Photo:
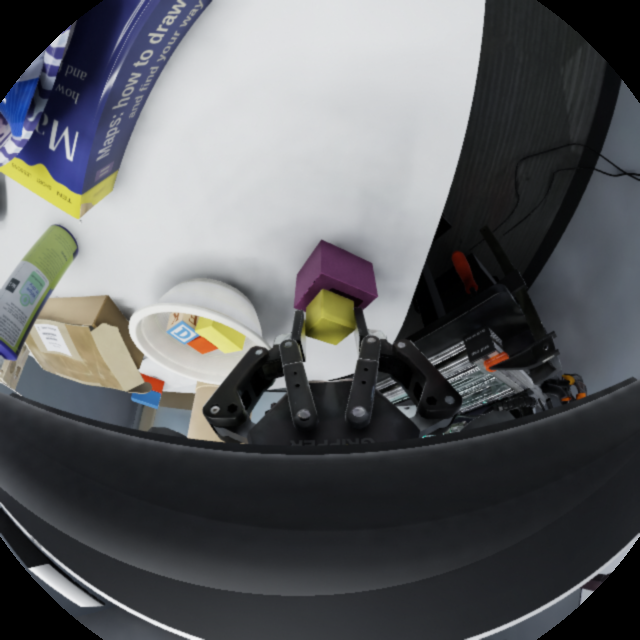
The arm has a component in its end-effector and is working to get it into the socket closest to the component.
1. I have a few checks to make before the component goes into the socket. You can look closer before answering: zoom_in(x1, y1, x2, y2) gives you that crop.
zoom_in(260, 250, 390, 380)
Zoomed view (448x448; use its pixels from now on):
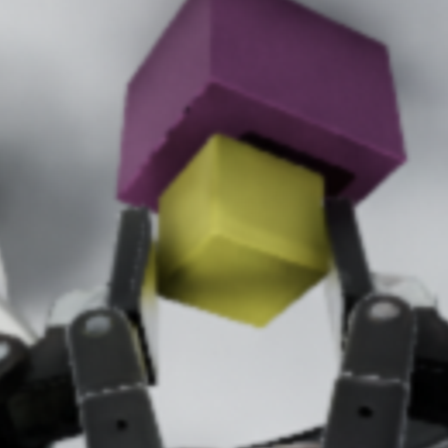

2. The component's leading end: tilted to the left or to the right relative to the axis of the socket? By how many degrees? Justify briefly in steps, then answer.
Leading end at [240, 185]
20 mm back along its center line: [240, 256]
If it were straight, that would be at [241, 256]
The difference has a component of 1.1 px to the left
At about 4.59 px/mm, that's 1.1 / 4.59 = 0.2 mm
Its tail end leans asin(0.2 / 20) = 1° that way, so its leading end points to the right
Answer: 1° right

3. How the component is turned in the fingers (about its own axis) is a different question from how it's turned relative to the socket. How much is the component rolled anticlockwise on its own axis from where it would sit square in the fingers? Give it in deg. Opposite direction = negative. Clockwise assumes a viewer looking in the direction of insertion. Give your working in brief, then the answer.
Across its leading end, its midline runs from [185, 164] to [292, 205]
Square in the fingers, that would run from [177, 186] to [302, 183]
So it's rolled about 34° clockwise
Answer: -34

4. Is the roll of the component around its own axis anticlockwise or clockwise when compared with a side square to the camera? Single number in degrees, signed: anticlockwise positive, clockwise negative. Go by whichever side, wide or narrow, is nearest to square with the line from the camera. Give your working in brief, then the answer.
Across its leading end, its midline runs from [185, 164] to [292, 205]
Square to the camera, that would run from [177, 185] to [302, 185]
So it's rolled about 31° clockwise
Answer: -31

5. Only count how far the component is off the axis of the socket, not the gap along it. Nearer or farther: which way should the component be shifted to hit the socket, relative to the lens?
Farther

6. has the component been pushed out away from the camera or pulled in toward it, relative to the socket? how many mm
pulled in toward the camera, 3.2 mm

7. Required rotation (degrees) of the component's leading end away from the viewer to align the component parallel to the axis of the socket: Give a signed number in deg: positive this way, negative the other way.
0

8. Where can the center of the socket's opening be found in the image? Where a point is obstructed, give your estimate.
[270, 188]

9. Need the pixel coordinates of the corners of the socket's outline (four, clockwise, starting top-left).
[246, 129], [359, 174], [290, 239], [184, 201]

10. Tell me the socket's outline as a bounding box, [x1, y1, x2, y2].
[184, 129, 359, 239]

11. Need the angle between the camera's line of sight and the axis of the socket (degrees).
51

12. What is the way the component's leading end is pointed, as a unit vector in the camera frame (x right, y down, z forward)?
[0.02, -0.81, 0.58]

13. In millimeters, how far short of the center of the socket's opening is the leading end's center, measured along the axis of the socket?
1.4 mm

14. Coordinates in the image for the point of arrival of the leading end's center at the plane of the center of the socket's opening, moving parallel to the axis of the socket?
[240, 180]

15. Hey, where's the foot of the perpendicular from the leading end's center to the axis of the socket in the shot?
[270, 193]
